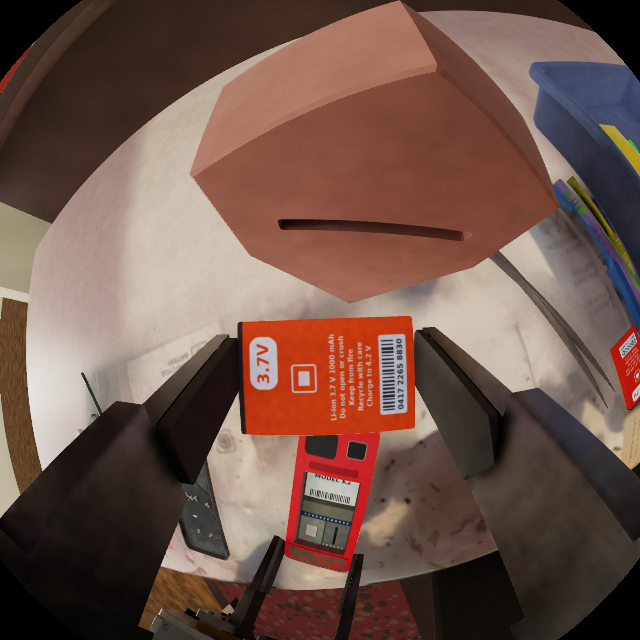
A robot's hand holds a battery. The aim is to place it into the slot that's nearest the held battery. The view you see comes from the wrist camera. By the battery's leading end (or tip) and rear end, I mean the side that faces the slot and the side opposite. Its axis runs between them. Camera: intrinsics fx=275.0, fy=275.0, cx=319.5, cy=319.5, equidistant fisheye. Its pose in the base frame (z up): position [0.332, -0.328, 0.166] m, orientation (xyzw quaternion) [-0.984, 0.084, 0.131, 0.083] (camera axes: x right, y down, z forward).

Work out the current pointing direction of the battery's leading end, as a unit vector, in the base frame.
[0.12, 0.99, 0.03]

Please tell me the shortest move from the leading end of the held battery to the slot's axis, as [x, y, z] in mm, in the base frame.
[16.7, -3.2, 11.7]

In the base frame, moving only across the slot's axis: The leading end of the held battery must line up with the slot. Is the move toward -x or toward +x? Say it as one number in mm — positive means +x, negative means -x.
16.7

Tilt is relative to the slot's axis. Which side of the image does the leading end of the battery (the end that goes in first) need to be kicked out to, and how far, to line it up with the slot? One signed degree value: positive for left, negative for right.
-4°

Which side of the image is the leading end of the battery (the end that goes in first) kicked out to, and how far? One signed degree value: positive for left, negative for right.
4°

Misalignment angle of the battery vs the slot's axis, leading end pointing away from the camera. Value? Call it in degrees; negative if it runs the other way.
-1

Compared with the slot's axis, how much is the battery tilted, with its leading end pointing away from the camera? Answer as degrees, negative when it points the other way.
-1

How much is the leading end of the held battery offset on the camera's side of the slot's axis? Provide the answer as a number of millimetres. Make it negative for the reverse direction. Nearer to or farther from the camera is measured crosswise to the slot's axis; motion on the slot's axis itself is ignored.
-14.4

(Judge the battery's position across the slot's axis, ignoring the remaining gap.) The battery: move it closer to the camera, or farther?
Closer

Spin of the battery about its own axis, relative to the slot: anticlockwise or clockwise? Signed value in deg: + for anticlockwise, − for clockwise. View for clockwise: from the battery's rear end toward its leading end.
-1
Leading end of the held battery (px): (324, 319)
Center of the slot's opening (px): (379, 227)
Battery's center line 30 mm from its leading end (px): (328, 420)
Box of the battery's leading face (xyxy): [236, 315, 413, 323]
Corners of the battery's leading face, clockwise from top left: (236, 321), (413, 315), (407, 317), (241, 323)
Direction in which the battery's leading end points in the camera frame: [-0.03, -0.99, 0.12]
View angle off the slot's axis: 63°
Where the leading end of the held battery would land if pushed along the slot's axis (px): (327, 248)
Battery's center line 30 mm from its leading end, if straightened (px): (320, 420)
